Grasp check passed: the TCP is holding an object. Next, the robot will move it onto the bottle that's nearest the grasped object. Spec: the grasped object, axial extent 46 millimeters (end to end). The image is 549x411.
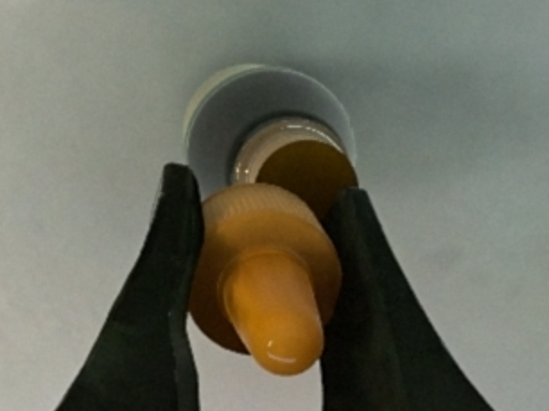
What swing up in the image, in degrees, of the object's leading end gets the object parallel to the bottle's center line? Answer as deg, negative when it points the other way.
-4.9
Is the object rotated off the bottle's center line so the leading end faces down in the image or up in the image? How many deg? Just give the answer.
up, 4.9°
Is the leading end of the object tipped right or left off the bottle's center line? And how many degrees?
left, 2.2°
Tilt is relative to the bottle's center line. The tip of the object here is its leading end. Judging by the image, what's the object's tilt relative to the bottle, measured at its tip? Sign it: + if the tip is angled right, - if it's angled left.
-2.2°
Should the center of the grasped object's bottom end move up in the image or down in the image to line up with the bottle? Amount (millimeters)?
up, 8.8 mm
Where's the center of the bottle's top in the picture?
x=306, y=192
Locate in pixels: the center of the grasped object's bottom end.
x=250, y=252
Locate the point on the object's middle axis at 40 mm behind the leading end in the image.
x=285, y=337
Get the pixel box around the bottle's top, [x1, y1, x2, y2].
[253, 139, 359, 243]
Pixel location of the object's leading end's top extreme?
x=250, y=181
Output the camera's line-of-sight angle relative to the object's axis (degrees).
21.7°
